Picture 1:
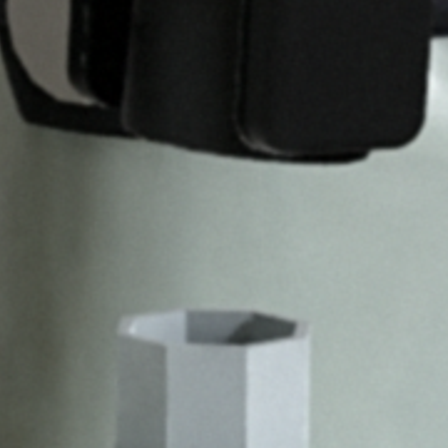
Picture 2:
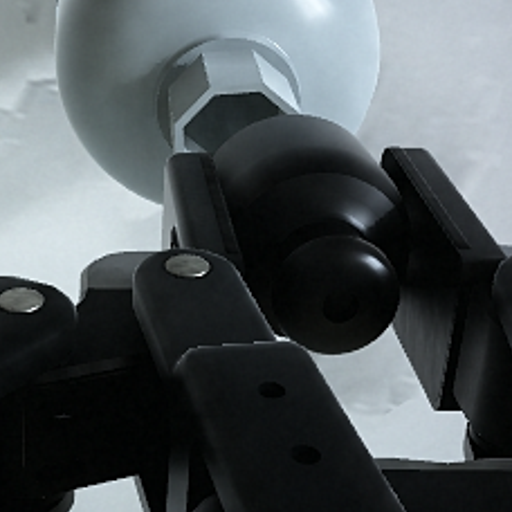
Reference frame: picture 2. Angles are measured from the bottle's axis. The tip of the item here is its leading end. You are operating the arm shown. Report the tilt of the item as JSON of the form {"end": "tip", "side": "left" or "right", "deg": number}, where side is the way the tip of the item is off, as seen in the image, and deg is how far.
{"end": "tip", "side": "left", "deg": 3.2}
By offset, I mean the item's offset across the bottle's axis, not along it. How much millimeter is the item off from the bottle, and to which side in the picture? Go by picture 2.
4.7 mm to the right
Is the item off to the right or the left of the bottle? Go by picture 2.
It's off to the right.
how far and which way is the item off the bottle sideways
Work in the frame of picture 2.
4.7 mm right
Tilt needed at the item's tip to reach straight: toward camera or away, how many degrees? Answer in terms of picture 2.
Toward, 6.0°
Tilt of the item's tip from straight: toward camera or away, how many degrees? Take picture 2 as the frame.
Away, 6.0°
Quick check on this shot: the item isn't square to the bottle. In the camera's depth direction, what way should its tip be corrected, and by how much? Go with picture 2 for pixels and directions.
Toward the camera, 6.0°
